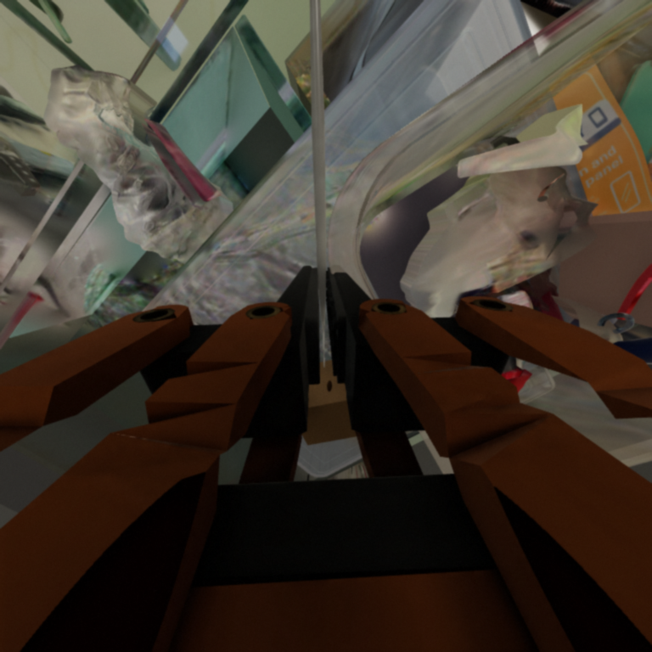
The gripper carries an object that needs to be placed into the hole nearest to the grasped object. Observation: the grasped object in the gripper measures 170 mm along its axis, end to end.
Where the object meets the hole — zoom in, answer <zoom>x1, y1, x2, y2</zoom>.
<zoom>260, 330, 360, 430</zoom>
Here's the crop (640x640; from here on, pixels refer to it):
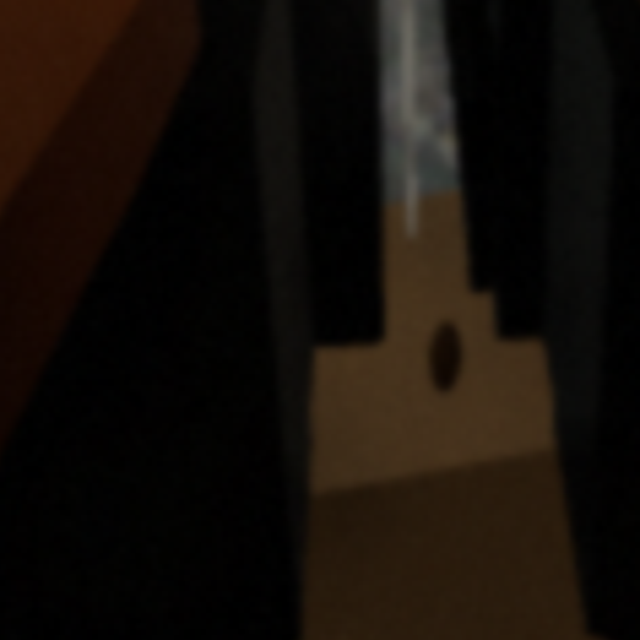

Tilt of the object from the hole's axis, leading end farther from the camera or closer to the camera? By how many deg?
4 degrees farther

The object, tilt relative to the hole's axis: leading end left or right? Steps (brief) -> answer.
Leading end at (412, 241)
20 mm back along its center line: (408, 90)
If it were straight, that would be at (363, 92)
The difference has a component of 43.1 px right
At about 10.73 px/mm, that's 43.1 / 10.73 = 4.0 mm
Its back end leans asin(4.0 / 20) = 12° that way, so its leading end points left
=> Left

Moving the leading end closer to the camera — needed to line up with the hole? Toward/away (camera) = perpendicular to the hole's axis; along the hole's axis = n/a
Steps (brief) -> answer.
Leading end at (412, 241), hole at (445, 356)
Gap along the axis ≈ 15.2 mm
Pushed straight in, it lands at (444, 339)
Its miss has a component of 16.9 px farther from the camera
Scale that way ≈ 7.24 px/mm
Offset = 16.9 / 7.24 = 2.3 mm
=> Yes
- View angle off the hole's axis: 41 degrees
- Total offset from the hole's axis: 2.4 mm
